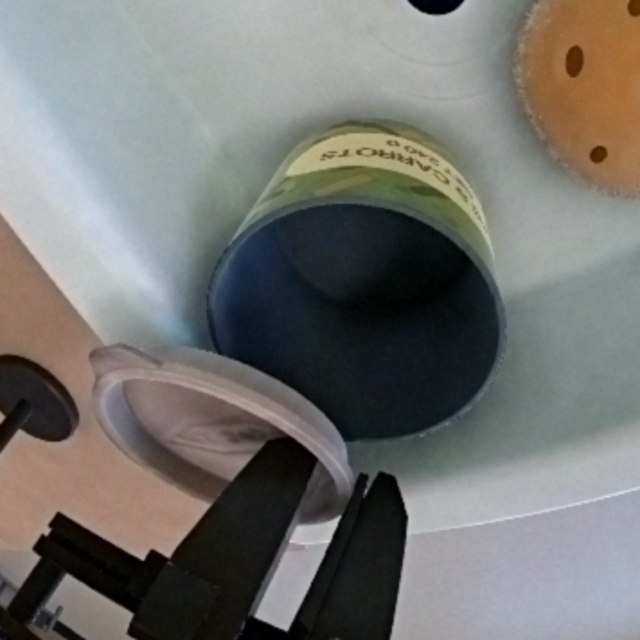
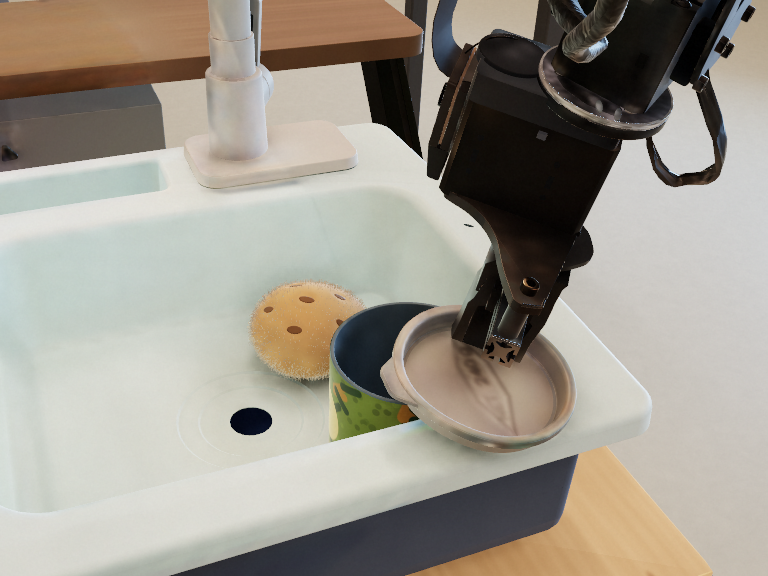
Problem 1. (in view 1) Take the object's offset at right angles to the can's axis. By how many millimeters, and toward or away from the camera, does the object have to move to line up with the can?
30.6 mm toward the camera.
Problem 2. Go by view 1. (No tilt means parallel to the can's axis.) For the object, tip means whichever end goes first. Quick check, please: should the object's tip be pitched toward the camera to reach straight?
No
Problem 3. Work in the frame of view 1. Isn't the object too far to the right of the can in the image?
No
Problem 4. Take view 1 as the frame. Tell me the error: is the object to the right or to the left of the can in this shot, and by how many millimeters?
To the left, 19.4 millimeters
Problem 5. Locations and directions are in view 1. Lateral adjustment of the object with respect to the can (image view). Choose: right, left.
Right
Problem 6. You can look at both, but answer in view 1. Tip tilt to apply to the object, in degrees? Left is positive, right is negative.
+2.0°
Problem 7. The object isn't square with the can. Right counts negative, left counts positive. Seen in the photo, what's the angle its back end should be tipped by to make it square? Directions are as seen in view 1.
-2.0°
